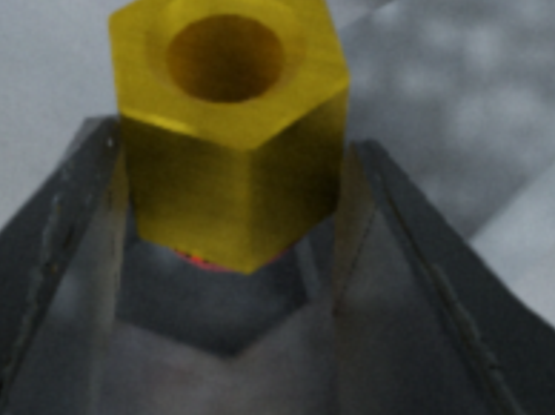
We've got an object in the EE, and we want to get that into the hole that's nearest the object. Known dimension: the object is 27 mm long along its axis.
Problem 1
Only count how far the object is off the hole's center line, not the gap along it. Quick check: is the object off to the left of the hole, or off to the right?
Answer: It's off to the right.
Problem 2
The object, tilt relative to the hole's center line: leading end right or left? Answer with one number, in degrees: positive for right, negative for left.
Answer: 1
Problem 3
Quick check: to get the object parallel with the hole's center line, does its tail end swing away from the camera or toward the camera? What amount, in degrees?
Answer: Away, 1°
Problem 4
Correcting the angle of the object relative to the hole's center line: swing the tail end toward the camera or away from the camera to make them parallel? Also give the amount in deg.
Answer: Away, 1°
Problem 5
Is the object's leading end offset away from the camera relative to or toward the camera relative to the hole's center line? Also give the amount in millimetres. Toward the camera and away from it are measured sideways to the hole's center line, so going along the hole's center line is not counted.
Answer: Away, 1.9 mm
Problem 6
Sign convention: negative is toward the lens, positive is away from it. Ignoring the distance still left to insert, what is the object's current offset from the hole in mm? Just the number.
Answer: 1.9
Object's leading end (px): (229, 202)
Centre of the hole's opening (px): (209, 251)
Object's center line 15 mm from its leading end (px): (227, 120)
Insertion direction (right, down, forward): [0.03, 0.72, 0.70]
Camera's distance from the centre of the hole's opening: 12.8 cm
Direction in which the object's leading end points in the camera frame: [0.05, 0.71, 0.71]
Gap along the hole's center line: 7.3 mm
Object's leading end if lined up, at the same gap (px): (208, 216)
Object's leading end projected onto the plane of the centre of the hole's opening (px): (229, 237)
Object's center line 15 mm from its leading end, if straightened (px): (229, 119)
